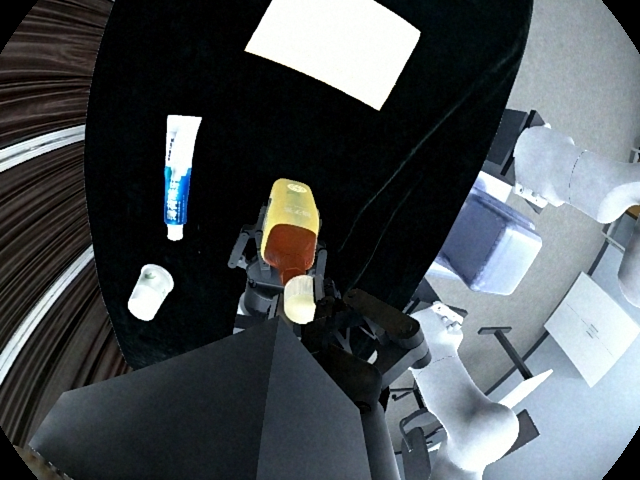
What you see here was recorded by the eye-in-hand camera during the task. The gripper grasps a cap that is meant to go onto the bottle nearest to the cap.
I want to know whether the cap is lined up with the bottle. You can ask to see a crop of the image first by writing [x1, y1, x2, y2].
[250, 240, 350, 340]
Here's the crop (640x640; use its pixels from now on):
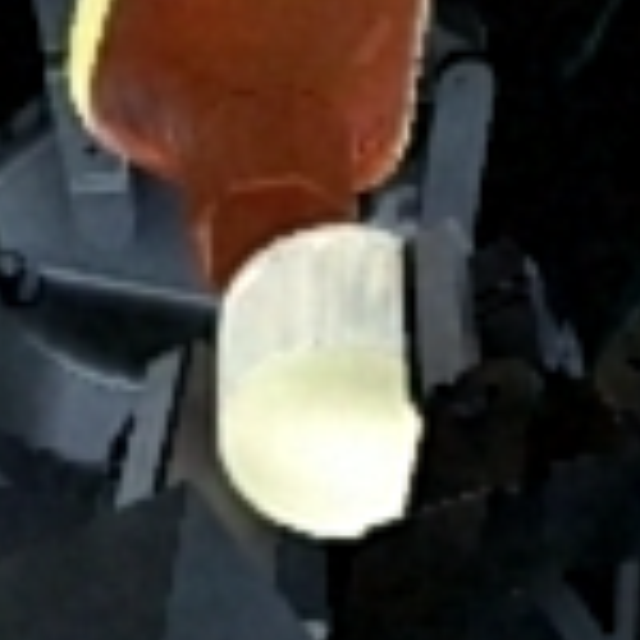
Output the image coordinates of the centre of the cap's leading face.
(344, 322)
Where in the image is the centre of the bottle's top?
(277, 246)
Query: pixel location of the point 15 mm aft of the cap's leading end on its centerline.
(347, 393)
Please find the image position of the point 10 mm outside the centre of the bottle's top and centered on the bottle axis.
(280, 293)
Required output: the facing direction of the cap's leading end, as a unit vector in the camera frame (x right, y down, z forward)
[-0.07, -0.40, 0.91]
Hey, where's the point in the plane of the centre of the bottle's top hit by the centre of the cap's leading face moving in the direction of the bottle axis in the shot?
(335, 241)
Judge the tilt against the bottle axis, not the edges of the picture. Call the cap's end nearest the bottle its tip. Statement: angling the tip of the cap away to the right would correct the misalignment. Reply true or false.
false
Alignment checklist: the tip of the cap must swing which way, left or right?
left
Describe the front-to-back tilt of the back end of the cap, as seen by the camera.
Leaning toward the camera
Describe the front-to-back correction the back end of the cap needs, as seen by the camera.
Leaning away from the camera
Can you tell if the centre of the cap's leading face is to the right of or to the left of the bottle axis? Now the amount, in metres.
0.008 m right
